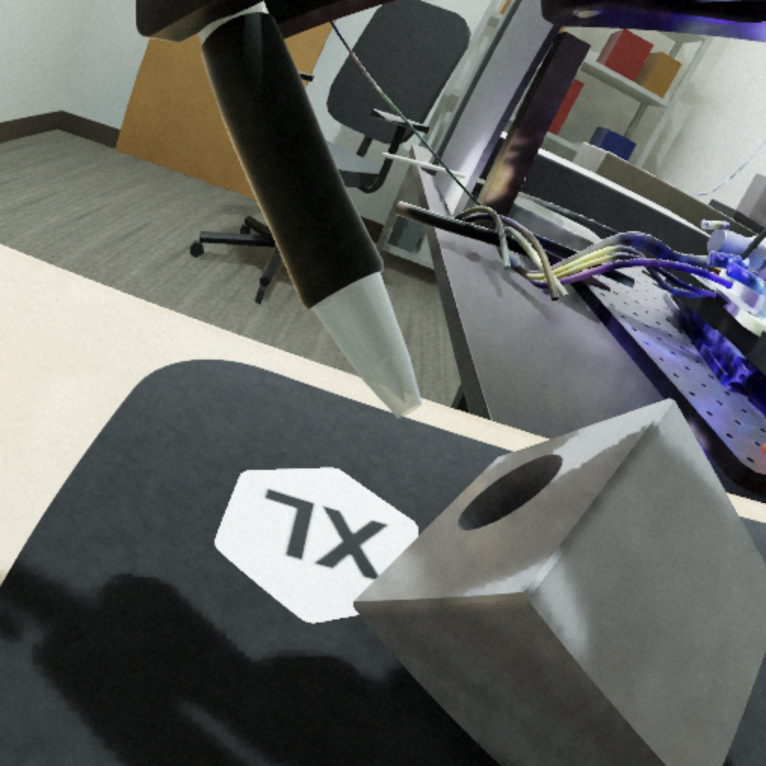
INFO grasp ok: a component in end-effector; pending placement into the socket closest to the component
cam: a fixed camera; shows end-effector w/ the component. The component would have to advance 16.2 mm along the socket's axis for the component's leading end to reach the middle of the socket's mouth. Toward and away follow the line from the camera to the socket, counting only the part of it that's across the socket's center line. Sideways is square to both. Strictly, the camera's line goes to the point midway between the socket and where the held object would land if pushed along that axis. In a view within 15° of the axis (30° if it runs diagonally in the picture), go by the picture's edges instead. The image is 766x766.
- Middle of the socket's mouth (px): [509, 490]
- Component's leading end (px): [409, 411]
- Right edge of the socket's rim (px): [560, 455]
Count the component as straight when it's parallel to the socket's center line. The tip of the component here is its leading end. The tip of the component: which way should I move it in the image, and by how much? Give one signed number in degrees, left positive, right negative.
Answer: -4.2°
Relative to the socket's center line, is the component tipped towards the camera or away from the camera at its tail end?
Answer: Towards
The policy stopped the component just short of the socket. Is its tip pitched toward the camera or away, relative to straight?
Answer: Its tip is pitched away from the camera.
